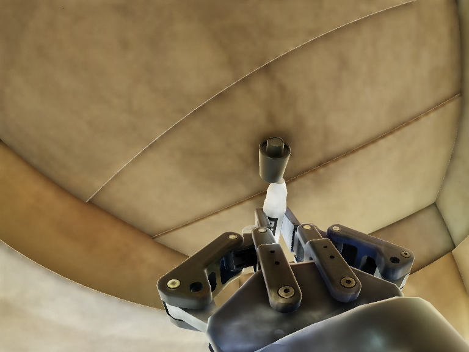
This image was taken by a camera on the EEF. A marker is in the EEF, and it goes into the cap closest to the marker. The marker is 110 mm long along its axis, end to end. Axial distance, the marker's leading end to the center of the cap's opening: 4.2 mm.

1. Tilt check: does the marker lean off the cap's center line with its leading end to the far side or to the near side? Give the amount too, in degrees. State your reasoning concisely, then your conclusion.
Leading end at [278, 180]
50 mm back along its center line: [271, 227]
If it were straight, that would be at [270, 218]
The difference has a component of 8.9 px to the near side
At about 1.01 px/mm, that's 8.9 / 1.01 = 8.8 mm
Its tail end leans asin(8.8 / 50) = 10° that way, so its leading end points to the far side
Answer: Far side, 10°
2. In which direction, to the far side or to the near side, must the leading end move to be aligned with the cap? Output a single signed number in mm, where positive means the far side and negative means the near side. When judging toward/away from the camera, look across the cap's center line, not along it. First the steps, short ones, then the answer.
Leading end at [278, 180], cap at [271, 174]
Gap along the axis ≈ 4.2 mm
Pushed straight in, it lands at [279, 176]
Its miss has a component of 0.2 px to the near side
Scale that way ≈ 1.09 px/mm
Offset = 0.2 / 1.09 = 0.2 mm
Answer: +0.2
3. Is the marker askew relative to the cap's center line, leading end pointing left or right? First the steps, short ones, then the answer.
Leading end at [278, 180]
50 mm back along its center line: [271, 227]
If it were straight, that would be at [270, 218]
The difference has a component of 2.5 px right
At about 1.17 px/mm, that's 2.5 / 1.17 = 2.1 mm
Its tail end leans asin(2.1 / 50) = 2° that way, so its leading end points left
Answer: Left
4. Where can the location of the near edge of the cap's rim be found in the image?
[269, 182]
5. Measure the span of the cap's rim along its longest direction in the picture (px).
22 px
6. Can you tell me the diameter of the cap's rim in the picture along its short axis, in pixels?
16 px
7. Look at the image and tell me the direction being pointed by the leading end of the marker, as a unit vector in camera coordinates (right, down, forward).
[-0.02, -0.80, -0.60]
